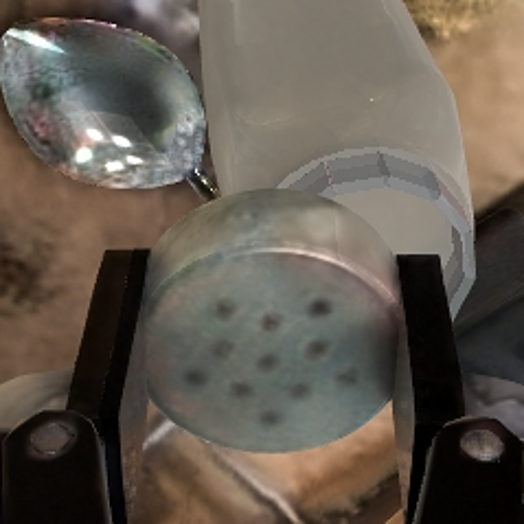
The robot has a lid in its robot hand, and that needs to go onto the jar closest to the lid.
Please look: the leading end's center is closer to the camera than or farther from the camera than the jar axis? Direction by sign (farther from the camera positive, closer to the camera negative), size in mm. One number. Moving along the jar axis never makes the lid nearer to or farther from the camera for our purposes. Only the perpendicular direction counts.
-4
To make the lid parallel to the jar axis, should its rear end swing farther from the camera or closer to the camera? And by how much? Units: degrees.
2° closer
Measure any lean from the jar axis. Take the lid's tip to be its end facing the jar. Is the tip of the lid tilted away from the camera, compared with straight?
No
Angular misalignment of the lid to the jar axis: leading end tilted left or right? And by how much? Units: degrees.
6° right
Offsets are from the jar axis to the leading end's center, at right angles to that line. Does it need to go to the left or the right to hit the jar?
right
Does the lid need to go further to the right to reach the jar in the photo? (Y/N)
Y
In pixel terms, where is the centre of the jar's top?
[371, 272]
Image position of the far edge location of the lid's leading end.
[297, 390]
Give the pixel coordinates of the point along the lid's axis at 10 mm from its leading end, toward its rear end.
[270, 333]
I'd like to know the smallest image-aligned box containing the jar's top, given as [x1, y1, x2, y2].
[263, 177, 476, 360]
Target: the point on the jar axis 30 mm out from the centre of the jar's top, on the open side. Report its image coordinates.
[405, 385]
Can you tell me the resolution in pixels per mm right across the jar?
6.1
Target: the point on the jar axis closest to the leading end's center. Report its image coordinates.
[376, 290]
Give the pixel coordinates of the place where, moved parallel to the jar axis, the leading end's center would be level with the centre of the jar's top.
[268, 275]
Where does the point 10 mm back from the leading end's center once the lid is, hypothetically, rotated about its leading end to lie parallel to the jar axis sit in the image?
[277, 329]
